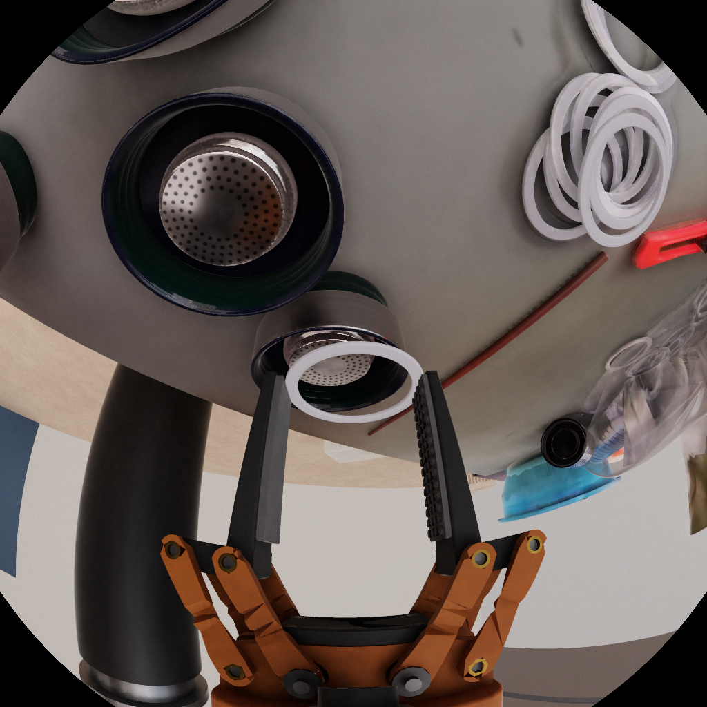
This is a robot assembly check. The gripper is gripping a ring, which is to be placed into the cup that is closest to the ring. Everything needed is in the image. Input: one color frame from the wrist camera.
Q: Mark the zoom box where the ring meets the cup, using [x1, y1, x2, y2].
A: [130, 210, 480, 560]
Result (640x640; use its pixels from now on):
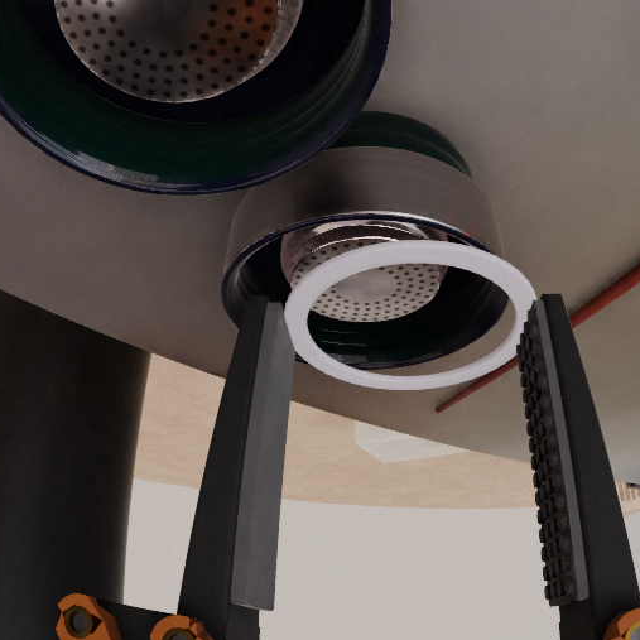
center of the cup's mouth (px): (365, 310)
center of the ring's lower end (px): (411, 325)
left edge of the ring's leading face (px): (286, 327)
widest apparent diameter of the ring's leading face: 253 px
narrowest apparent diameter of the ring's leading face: 145 px
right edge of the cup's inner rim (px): (502, 304)
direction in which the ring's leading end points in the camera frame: [-0.03, -0.76, 0.65]
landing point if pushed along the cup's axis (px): (410, 309)

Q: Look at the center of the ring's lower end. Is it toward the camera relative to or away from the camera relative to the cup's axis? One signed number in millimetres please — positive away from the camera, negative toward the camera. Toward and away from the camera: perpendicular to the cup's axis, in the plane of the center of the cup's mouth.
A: 0

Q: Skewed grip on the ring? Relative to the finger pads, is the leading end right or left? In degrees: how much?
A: Unclear from this view: somewhere between 22° left and 13° right. A closer look or another angle would help.

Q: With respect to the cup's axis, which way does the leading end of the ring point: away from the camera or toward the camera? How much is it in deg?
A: away, 5°

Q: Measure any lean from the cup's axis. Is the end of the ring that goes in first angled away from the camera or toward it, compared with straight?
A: away

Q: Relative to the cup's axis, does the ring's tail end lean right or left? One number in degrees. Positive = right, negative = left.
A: -1

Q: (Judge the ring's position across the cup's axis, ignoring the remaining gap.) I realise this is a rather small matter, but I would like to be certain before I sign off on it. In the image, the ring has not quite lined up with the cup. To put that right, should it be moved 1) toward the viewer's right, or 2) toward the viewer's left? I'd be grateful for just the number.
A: 2
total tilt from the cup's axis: 5°
